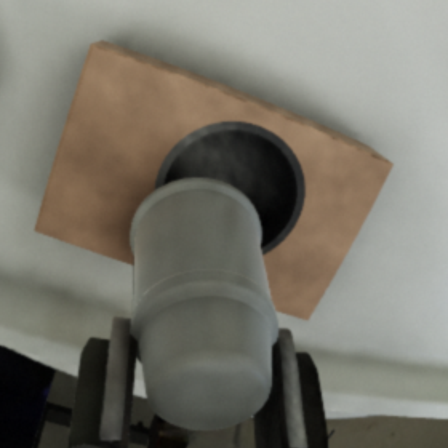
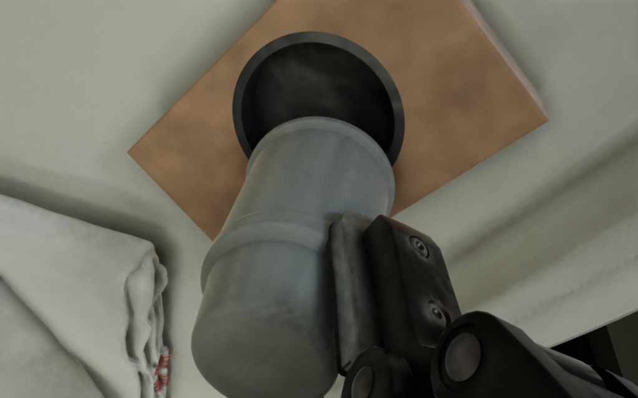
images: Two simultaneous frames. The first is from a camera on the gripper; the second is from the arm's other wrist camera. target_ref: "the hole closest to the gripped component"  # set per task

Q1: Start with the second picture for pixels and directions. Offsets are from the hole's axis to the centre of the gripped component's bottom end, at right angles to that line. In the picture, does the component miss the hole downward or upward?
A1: It misses downward in the picture.

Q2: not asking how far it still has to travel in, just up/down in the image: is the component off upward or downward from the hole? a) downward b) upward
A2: a

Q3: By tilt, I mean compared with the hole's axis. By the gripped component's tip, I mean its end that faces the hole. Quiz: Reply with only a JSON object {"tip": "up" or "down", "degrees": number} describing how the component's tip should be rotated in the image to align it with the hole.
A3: {"tip": "down", "degrees": 2}

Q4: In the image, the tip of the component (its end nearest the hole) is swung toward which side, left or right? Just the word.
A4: left

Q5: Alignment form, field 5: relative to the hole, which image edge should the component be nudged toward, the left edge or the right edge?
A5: Left edge

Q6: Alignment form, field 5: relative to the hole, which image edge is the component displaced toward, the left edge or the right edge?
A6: Right edge

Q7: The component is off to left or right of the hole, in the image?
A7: Right
